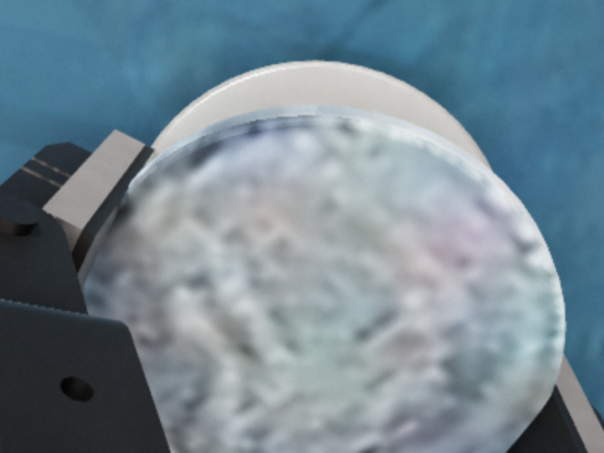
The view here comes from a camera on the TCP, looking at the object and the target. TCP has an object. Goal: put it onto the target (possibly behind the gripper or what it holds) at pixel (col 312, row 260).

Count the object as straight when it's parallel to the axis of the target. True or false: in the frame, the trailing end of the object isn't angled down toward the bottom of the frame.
False
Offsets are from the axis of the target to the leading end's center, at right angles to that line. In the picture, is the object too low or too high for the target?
It's too low in the picture.
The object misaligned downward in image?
Yes
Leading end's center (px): (317, 320)
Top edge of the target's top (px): (314, 58)
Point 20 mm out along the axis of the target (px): (313, 294)
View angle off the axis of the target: 13 deg
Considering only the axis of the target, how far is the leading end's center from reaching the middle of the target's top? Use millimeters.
Hard to tell from nearly end-on: roughly 10 to 24 mm. A look from the side would help.
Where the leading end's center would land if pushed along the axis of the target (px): (316, 297)
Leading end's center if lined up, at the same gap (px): (313, 279)
